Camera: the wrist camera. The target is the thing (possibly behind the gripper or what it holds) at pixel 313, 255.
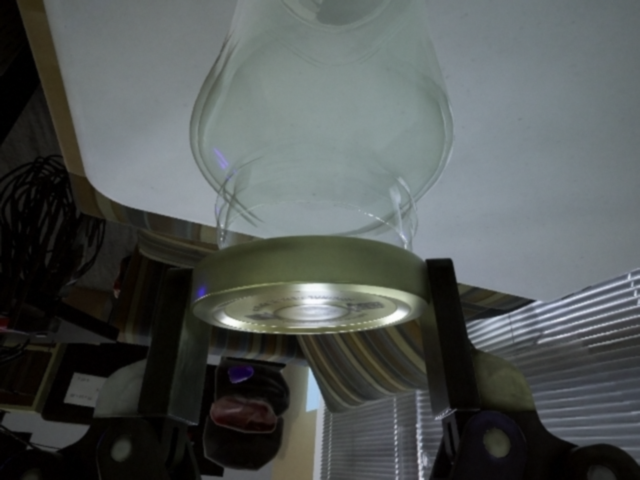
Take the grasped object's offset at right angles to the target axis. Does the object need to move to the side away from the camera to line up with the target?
No
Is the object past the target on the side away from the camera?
Yes
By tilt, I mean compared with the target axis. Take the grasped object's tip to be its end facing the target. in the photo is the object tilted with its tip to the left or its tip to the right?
left
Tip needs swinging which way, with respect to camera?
Away from the camera.
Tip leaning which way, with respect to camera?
Toward the camera.
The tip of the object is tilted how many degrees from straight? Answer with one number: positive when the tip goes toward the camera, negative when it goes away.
+7.3°
